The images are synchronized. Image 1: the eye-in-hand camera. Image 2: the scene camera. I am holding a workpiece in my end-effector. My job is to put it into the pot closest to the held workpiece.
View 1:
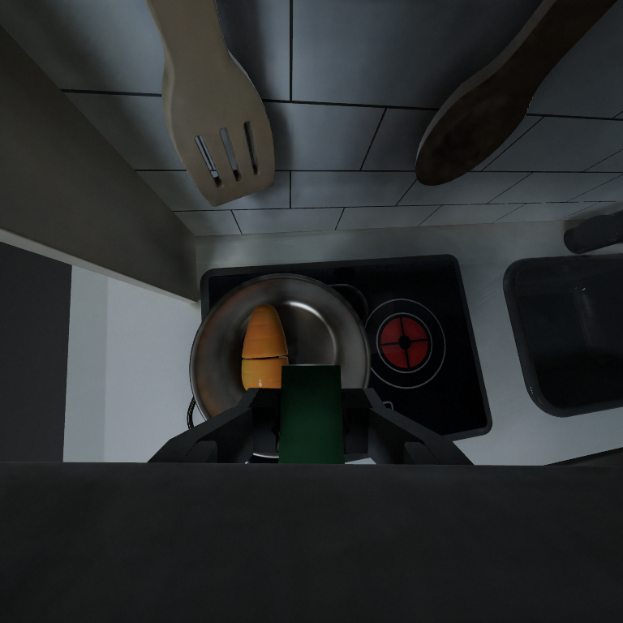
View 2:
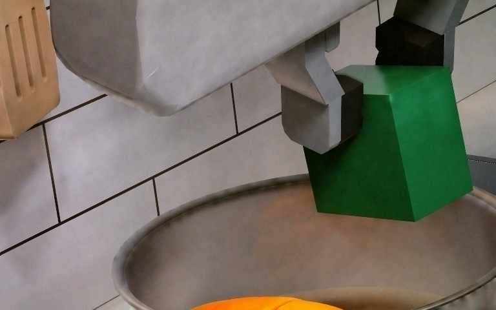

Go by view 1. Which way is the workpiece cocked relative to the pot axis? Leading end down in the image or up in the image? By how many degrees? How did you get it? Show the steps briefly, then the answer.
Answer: Leading end at (306, 397)
30 mm back along its center line: (310, 410)
If it were straight, that would be at (312, 418)
The difference has a component of 8.7 px up in the image
At about 2.4 px/mm, that's 8.7 / 2.4 = 3.6 mm
Its back end leans asin(3.6 / 30) = 7° that way, so its leading end points down in the image
Answer: Down, 7°
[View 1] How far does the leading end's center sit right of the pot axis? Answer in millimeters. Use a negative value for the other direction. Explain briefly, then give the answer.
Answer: Leading end at (306, 397), pot at (285, 359)
Gap along the axis ≈ 12.4 mm
Pushed straight in, it lands at (304, 391)
Its miss has a component of 20.2 px right
Scale that way ≈ 1.5 px/mm
Offset = 20.2 / 1.5 = 13.5 mm
Answer: 13.5
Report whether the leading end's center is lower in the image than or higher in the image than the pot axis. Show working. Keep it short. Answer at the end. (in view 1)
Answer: Leading end at (306, 397), pot at (285, 359)
Gap along the axis ≈ 12.4 mm
Pushed straight in, it lands at (304, 391)
Its miss has a component of 32.3 px down in the image
Scale that way ≈ 1.55 px/mm
Offset = 32.3 / 1.55 = 20.8 mm
Answer: Lower
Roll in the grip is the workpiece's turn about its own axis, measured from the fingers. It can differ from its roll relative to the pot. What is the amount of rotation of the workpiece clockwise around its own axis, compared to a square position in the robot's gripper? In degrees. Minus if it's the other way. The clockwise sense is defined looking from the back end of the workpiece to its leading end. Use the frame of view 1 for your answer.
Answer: -1
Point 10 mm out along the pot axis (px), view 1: (284, 361)
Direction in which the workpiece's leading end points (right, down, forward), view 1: [-0.09, 0.25, 0.96]
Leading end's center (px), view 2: (394, 201)
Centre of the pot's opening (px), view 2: (314, 243)
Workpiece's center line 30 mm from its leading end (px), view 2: (373, 102)
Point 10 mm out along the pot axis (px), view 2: (311, 211)
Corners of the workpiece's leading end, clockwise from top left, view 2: (317, 212), (375, 182), (473, 190), (415, 222)
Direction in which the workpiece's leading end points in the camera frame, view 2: [0.22, 0.94, 0.26]
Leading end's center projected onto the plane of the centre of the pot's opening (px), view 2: (398, 240)
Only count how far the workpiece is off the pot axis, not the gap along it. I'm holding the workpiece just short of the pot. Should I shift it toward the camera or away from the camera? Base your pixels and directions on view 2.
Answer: I should shift it away from the camera.
